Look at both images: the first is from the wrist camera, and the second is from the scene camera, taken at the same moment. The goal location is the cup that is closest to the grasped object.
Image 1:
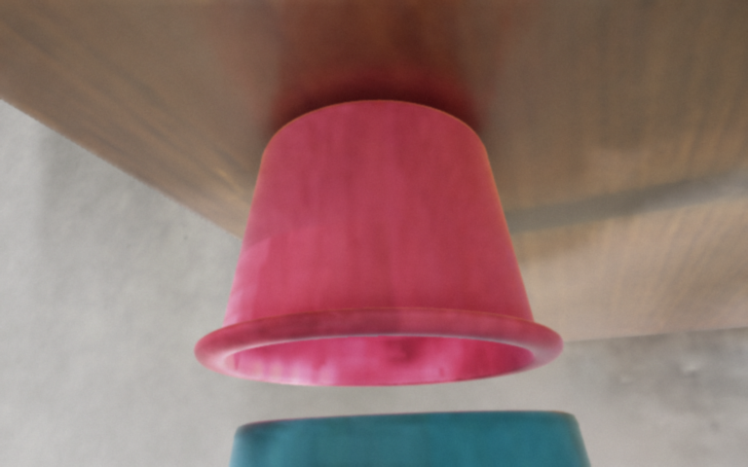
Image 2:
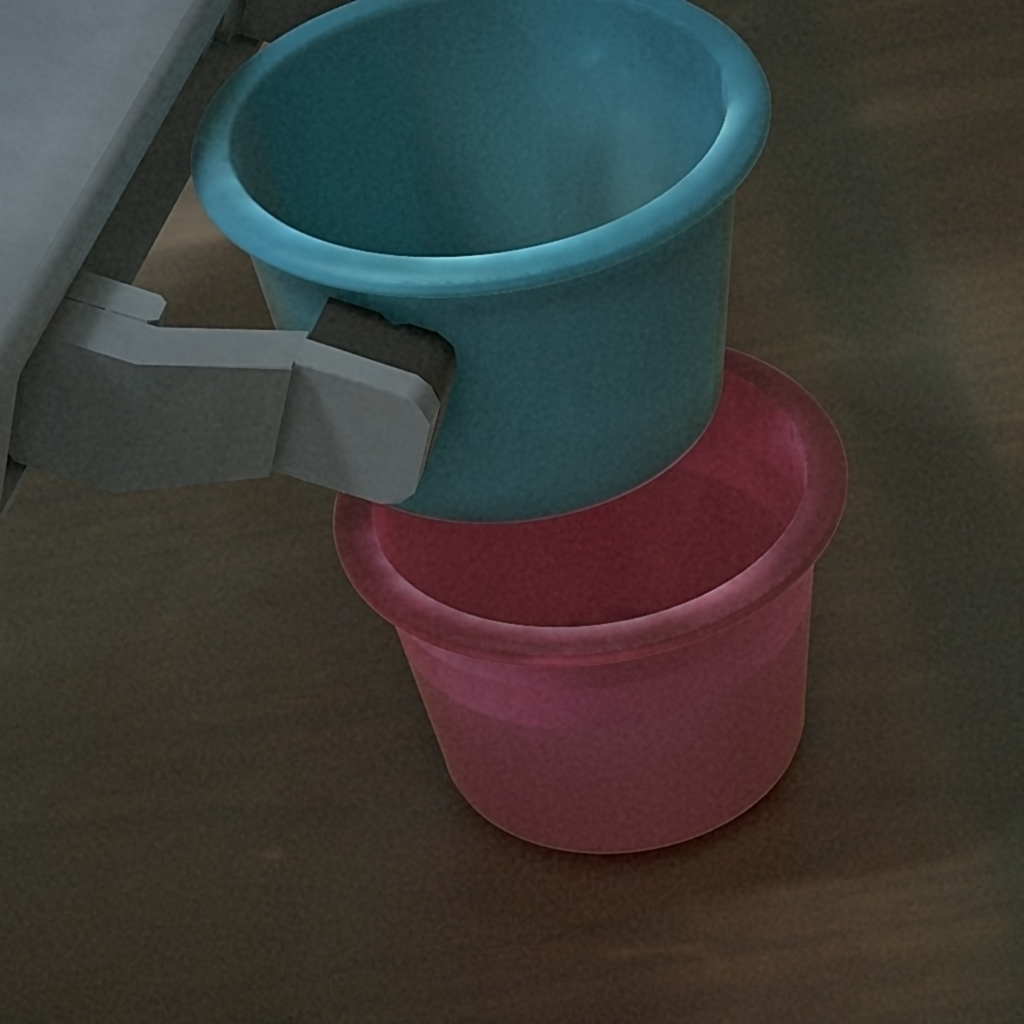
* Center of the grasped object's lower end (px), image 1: (403, 419)
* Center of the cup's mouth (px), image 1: (378, 367)
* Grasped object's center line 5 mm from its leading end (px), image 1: (405, 450)
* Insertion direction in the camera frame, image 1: [-0.02, -0.92, 0.40]
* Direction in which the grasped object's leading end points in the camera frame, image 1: [-0.03, -0.92, 0.38]
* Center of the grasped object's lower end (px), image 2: (516, 398)
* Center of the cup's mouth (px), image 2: (587, 480)
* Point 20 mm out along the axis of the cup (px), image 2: (569, 363)
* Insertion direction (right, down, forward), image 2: [0.13, 0.77, 0.62]
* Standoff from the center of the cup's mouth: 10 mm
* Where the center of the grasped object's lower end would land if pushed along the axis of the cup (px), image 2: (525, 458)
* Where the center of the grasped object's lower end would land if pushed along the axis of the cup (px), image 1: (401, 359)
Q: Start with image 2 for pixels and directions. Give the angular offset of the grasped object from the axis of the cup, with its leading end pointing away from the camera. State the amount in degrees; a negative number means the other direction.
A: -1
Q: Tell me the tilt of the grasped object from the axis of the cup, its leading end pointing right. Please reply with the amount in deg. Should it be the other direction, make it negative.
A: -1
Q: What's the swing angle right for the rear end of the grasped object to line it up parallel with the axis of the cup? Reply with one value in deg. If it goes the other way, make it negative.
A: -1
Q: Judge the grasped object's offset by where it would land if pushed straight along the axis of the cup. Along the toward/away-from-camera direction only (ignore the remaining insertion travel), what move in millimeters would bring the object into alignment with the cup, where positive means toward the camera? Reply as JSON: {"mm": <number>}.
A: {"mm": 7}
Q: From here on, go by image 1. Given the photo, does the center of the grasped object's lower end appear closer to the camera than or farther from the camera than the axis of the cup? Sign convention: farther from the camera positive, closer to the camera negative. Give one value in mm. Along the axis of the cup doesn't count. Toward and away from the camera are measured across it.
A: -10
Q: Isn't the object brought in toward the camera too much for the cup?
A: Yes
